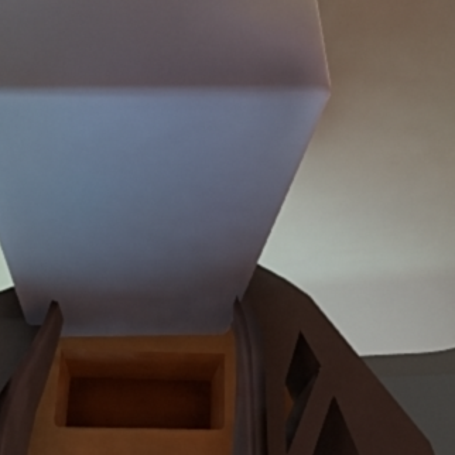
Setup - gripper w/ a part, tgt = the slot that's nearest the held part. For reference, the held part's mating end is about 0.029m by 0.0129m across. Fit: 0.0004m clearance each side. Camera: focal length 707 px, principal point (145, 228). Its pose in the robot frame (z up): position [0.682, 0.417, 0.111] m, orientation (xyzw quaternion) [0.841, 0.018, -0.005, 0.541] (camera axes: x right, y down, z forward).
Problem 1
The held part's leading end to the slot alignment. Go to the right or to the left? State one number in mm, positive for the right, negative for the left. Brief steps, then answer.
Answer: Leading end at (130, 300), slot at (141, 389)
Gap along the axis ≈ 23.9 mm
Pushed straight in, it lands at (129, 342)
Its miss has a component of 11.6 px to the left
Scale that way ≈ 5.64 px/mm
Offset = 11.6 / 5.64 = 2.1 mm
Final answer: 2.1

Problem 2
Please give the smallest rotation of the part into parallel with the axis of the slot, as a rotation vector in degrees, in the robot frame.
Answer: [4, 0, 0]

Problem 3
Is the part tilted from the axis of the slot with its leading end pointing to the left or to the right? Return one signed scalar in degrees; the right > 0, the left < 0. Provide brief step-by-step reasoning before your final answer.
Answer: Leading end at (130, 300)
50 mm back along its center line: (139, 81)
If it were straight, that would be at (134, 110)
The difference has a component of 5.3 px to the right
At about 11.66 px/mm, that's 5.3 / 11.66 = 0.5 mm
Its tail end leans asin(0.5 / 50) = 1° that way, so its leading end points to the left
Final answer: -1

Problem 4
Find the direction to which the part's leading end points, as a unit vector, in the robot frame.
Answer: [-0.01, -1.00, 0.06]

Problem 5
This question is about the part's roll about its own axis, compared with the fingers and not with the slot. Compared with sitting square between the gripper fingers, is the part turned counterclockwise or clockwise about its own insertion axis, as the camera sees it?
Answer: Counterclockwise

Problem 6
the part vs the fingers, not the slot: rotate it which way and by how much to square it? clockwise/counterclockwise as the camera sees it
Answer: clockwise, 2°

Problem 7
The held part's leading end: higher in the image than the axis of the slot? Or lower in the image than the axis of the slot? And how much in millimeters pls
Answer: Higher, 8.3 mm

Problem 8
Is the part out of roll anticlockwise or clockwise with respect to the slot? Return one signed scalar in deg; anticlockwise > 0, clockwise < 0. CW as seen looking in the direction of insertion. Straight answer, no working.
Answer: 2

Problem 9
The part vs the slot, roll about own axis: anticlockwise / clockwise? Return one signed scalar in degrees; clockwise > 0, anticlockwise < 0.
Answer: -2

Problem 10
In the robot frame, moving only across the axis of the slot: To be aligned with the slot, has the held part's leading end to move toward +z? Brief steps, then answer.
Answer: Move to the right ≈ 2.1 mm, along [1.00, 0.00, -0.03]
Move toward the bottom of the picture ≈ 8.3 mm, along [0.03, 0.00, 1.00]
z: 2.1 × -0.03 + 8.3 × 1.0 = 8.2 mm
Final answer: Yes

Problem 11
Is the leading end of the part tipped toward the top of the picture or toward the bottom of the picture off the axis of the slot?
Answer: Down

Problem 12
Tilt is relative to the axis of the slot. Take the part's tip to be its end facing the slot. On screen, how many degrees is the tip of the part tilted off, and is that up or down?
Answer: 4°, down

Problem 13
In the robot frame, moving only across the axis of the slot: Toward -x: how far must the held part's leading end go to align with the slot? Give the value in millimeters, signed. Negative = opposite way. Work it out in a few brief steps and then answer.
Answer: Move to the right ≈ 2.1 mm, along [1.00, 0.00, -0.03]
Move toward the bottom of the picture ≈ 8.3 mm, along [0.03, 0.00, 1.00]
x: 2.1 × 1.0 + 8.3 × 0.03 = 2.3 mm
Final answer: -2.3

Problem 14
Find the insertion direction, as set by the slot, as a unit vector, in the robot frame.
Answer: [0.00, -1.00, 0.00]

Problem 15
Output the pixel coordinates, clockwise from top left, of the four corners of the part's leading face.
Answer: (35, 263), (224, 262), (229, 338), (31, 340)

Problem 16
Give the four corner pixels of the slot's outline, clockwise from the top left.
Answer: (59, 349), (224, 353), (226, 431), (53, 426)

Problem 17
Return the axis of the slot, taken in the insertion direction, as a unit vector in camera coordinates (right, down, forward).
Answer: [-0.02, 0.41, 0.91]

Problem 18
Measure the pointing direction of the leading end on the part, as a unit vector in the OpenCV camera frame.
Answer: [-0.03, 0.47, 0.88]

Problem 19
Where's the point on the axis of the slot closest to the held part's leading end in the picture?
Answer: (144, 355)
